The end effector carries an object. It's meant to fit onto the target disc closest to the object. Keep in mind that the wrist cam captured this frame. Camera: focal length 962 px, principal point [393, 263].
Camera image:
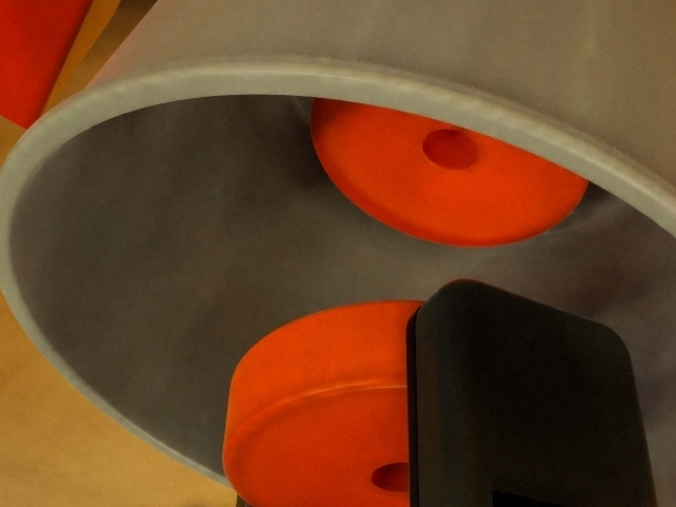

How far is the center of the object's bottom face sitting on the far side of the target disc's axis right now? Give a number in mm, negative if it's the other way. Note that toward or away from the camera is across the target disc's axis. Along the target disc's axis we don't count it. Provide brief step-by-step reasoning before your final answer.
Leading end at [401, 393], target disc at [446, 156]
Gap along the axis ≈ 34.3 mm
Pushed straight on, it lands at [461, 172]
Its miss has a component of 11.6 px further from the camera
Scale that way ≈ 5.24 px/mm
Offset = 11.6 / 5.24 = 2.2 mm
Answer: 2.2
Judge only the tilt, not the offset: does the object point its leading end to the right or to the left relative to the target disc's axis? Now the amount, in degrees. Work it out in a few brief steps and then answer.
Leading end at [401, 393]
10 mm back along its center line: [402, 476]
If it were straight, that would be at [379, 474]
The difference has a component of 22.5 px to the right
At about 9.55 px/mm, that's 22.5 / 9.55 = 2.4 mm
Its rear end leans asin(2.4 / 10) = 14° that way, so its leading end points to the left
Answer: left, 14°
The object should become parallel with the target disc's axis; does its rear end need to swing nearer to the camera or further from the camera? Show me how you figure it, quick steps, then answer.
If it were straight, the object would be seen about 61° from end-on
It's seen about 60° from end-on
Its rear end leans 61 - 60 = 1° nearer to the camera, so its leading end points further from the camera
Answer: further
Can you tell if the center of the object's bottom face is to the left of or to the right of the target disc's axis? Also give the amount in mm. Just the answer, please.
right, 2.5 mm
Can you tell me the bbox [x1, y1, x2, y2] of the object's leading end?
[231, 293, 572, 468]
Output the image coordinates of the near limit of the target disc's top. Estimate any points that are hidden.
[475, 46]
